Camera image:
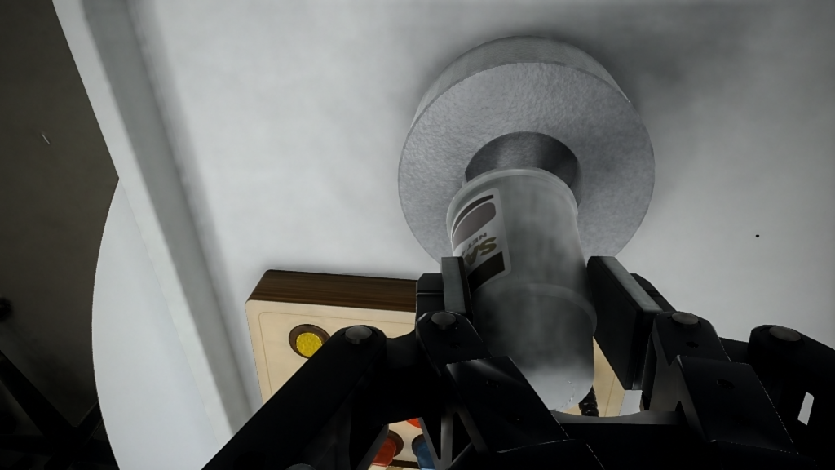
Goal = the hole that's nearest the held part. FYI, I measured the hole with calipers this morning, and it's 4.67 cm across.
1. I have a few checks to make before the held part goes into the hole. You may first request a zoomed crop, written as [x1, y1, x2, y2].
[310, 0, 770, 460]
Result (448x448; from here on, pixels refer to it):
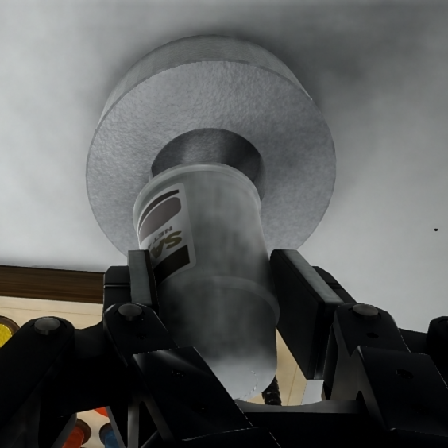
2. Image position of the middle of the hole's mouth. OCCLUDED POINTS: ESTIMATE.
(206, 183)
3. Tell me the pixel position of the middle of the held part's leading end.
(195, 212)
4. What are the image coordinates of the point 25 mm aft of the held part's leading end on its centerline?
(204, 261)
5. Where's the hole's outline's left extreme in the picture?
(148, 189)
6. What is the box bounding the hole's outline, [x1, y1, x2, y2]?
[148, 127, 267, 234]
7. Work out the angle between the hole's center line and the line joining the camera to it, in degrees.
25.2
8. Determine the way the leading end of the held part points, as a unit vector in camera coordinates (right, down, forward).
[0.01, -0.66, 0.75]
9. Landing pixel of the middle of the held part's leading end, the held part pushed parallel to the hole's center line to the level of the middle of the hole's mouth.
(193, 181)
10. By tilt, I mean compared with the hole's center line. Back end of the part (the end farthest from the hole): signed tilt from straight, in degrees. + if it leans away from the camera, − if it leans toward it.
12.1°
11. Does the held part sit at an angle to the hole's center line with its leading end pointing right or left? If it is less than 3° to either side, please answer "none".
Left
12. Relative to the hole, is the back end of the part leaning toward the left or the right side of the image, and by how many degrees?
Toward the right side, 4.3 degrees
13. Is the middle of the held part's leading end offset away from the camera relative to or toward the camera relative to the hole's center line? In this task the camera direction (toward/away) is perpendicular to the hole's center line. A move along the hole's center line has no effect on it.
Toward
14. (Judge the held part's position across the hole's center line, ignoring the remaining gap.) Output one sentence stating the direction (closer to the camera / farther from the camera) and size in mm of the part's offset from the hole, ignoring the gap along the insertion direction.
The part is 1.7 mm closer to the camera.
